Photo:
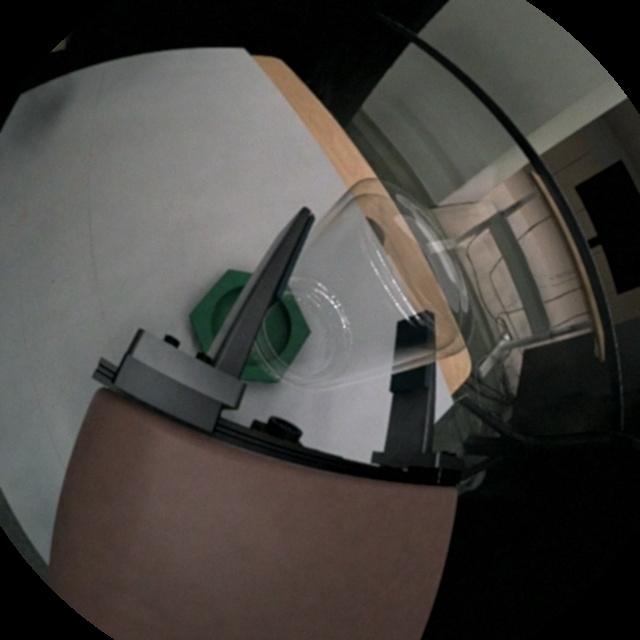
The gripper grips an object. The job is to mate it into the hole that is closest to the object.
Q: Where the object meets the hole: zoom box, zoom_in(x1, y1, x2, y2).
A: zoom_in(160, 200, 480, 520)
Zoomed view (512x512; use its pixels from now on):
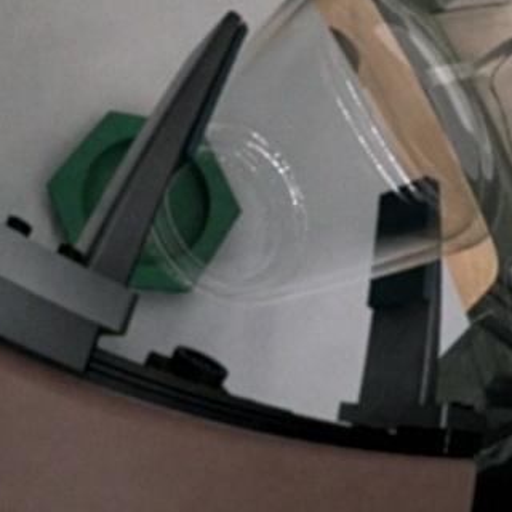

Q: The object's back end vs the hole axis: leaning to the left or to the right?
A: Right

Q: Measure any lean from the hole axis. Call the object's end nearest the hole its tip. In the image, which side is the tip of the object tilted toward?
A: Left

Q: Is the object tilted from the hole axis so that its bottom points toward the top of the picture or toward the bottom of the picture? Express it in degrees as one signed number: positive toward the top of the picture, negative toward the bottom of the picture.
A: -7.7

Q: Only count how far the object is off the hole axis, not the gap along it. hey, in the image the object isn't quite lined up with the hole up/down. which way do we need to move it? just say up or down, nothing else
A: up

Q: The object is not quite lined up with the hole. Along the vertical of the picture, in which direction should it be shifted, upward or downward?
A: Upward

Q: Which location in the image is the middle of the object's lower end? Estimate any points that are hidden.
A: (209, 220)

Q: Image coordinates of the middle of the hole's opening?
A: (147, 198)

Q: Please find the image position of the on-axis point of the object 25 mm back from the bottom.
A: (245, 198)

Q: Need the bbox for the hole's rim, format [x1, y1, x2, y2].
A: [81, 136, 210, 265]

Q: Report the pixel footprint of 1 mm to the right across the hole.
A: 2.0

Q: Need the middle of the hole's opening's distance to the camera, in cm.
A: 20.4 cm

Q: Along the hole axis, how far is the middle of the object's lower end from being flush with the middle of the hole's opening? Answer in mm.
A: Hard to tell at this size: probably 36 to 58 mm. A closer look would settle it.

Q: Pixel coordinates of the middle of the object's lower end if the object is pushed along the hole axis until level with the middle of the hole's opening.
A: (183, 236)

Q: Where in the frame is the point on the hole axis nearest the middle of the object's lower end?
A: (164, 173)

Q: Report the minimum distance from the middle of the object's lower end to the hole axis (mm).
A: 25
